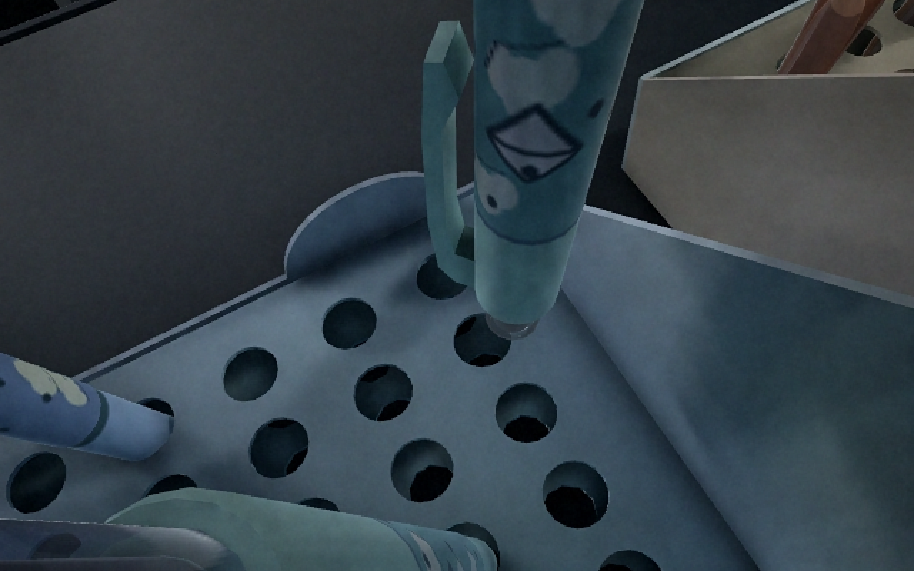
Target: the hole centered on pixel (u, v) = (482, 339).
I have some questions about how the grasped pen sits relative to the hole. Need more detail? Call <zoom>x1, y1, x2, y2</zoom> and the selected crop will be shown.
<zoom>280, 160, 670, 550</zoom>
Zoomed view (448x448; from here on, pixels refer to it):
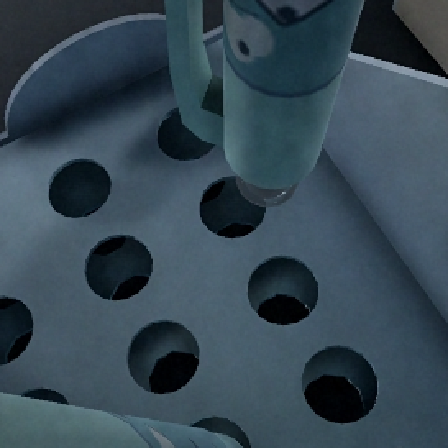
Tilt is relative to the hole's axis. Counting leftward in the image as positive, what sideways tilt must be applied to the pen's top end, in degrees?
3°
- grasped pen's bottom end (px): [266, 181]
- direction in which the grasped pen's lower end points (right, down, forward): [0.03, 0.38, 0.92]
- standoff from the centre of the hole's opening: 30 mm
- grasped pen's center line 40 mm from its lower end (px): [289, 22]
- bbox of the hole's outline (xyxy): [199, 176, 265, 238]
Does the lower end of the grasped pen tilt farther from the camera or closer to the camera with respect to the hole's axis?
farther
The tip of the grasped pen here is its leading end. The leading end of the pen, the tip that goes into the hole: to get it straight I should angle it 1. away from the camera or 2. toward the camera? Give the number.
2
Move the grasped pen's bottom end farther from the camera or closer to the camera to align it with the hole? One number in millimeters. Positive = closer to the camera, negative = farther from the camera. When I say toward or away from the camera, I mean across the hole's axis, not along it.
-10
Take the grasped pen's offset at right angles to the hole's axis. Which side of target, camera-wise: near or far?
Near.
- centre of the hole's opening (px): [232, 206]
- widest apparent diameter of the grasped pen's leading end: 63 px
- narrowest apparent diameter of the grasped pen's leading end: 58 px
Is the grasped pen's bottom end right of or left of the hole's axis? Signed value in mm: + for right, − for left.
5
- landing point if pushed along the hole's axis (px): [267, 258]
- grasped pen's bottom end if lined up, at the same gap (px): [223, 120]
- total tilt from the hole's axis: 7 deg
